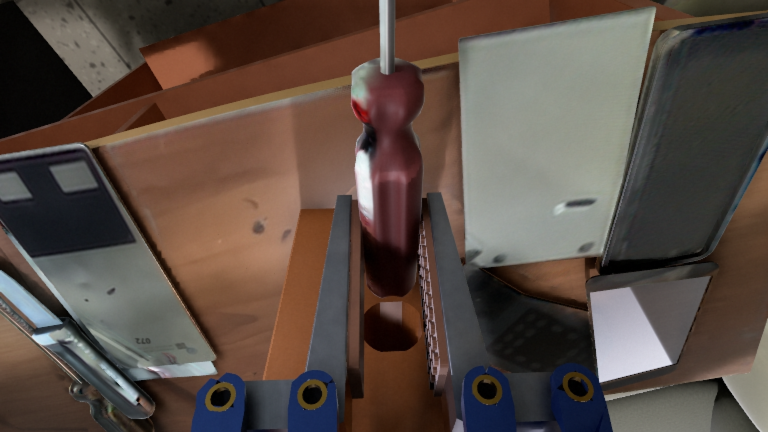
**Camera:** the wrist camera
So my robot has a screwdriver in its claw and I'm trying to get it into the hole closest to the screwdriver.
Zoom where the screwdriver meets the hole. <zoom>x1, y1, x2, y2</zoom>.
<zoom>220, 30, 590, 400</zoom>
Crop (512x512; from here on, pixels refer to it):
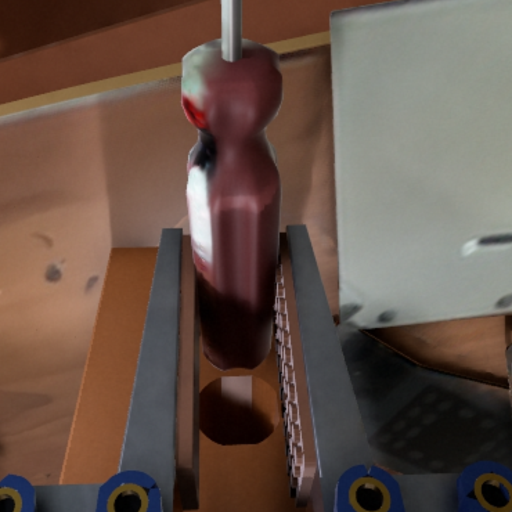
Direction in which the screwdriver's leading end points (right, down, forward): [0.02, 0.66, 0.75]
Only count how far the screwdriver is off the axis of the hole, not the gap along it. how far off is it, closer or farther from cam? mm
farther, 12.2 mm
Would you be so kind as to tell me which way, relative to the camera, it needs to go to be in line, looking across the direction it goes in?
Toward the camera
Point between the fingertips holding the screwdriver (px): [234, 268]
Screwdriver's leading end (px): [236, 343]
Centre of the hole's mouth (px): [238, 408]
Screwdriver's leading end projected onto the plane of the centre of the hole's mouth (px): [236, 372]
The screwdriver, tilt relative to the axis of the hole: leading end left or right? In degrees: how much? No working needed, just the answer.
Right, 1°
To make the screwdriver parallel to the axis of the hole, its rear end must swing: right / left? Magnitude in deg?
Right, 1°
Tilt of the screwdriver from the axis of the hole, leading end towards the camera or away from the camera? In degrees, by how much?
Away, 12°
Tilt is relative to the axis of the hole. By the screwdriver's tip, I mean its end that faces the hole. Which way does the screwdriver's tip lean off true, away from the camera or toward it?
Away
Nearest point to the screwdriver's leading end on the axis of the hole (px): [238, 378]
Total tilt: 12°
